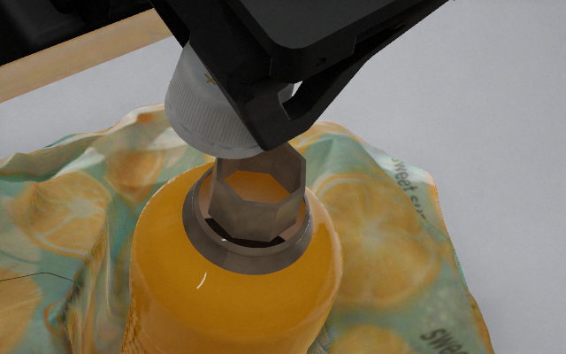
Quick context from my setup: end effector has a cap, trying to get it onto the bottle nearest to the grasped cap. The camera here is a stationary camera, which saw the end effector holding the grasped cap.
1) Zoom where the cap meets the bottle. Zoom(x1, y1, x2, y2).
zoom(50, 0, 350, 300)
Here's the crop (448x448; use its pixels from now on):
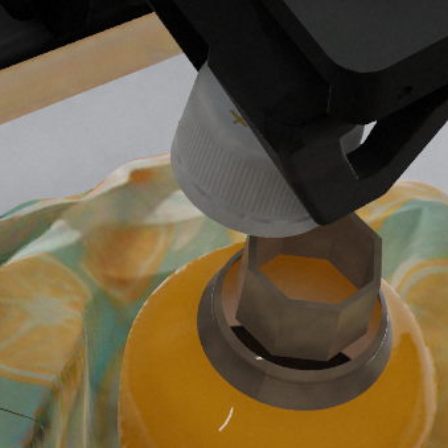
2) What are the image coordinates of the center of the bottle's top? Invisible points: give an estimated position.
[315, 253]
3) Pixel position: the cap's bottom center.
[256, 170]
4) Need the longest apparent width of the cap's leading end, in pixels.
178 px
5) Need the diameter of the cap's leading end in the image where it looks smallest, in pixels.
128 px
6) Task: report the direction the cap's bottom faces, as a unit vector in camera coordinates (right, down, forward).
[-0.25, 0.63, 0.74]
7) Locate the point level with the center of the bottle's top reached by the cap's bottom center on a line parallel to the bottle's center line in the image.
[244, 223]
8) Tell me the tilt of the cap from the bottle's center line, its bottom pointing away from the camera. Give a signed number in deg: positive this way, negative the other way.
-6
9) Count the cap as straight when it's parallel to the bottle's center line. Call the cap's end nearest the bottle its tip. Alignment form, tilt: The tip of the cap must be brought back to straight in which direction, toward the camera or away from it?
The tip must be brought back 6° away from the camera.
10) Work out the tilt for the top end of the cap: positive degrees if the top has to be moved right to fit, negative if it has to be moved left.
-4°
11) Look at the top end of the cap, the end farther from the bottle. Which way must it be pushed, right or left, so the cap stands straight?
Left
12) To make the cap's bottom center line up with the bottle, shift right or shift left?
right
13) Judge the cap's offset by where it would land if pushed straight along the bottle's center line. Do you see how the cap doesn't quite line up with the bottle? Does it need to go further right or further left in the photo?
It needs to go further right.
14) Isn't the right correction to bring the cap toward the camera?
Yes
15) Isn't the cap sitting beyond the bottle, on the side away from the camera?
Yes
